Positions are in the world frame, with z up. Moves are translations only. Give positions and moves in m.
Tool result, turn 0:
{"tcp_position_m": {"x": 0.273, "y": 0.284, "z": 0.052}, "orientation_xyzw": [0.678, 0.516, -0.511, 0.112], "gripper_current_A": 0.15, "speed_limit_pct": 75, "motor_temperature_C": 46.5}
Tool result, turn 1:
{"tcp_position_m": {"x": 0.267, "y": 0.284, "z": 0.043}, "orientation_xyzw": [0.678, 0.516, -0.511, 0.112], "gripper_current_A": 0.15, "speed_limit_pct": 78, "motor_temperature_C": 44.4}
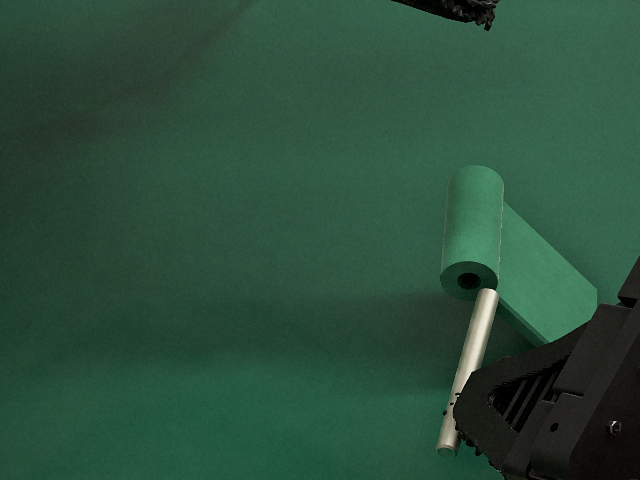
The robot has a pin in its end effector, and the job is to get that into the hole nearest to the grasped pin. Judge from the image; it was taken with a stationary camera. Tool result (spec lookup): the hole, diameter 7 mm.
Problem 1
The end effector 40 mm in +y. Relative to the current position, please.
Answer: {"x": 0.000, "y": 0.040, "z": 0.000}
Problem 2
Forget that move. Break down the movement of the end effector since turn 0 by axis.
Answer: {"x": -0.006, "y": 0.000, "z": -0.009}
